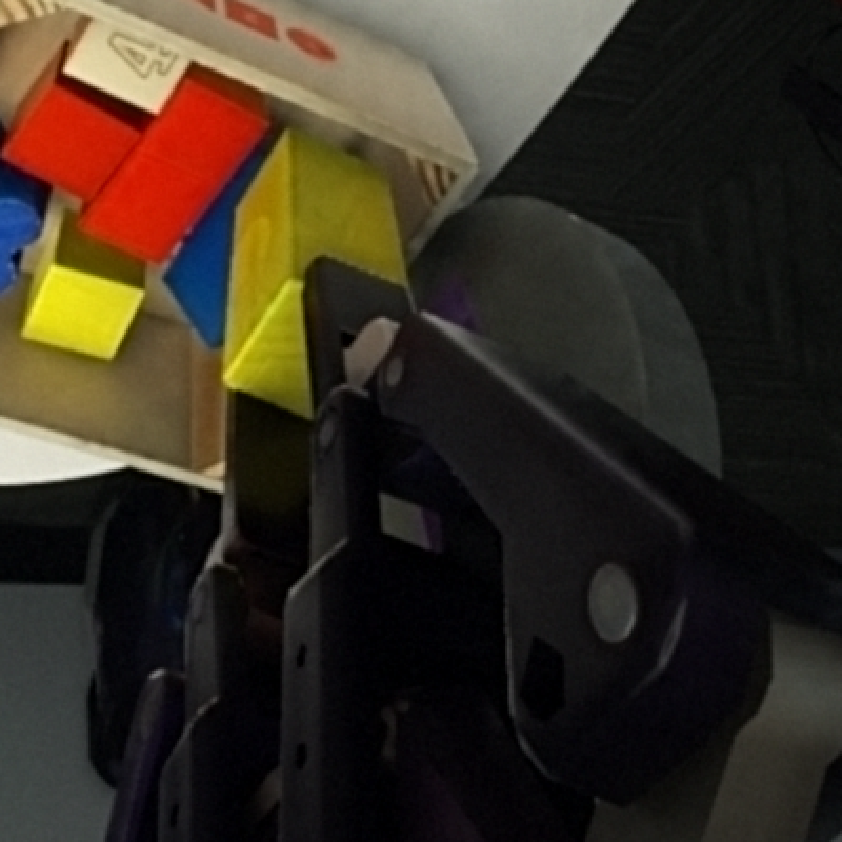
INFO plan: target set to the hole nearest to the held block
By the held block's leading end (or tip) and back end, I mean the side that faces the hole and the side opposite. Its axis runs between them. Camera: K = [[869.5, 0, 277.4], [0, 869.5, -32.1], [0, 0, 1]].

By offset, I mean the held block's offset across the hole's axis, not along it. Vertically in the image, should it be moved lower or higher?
Lower
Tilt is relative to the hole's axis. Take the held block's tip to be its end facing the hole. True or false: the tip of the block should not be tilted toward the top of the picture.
False
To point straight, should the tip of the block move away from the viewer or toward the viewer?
away
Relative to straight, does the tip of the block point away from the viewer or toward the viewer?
toward
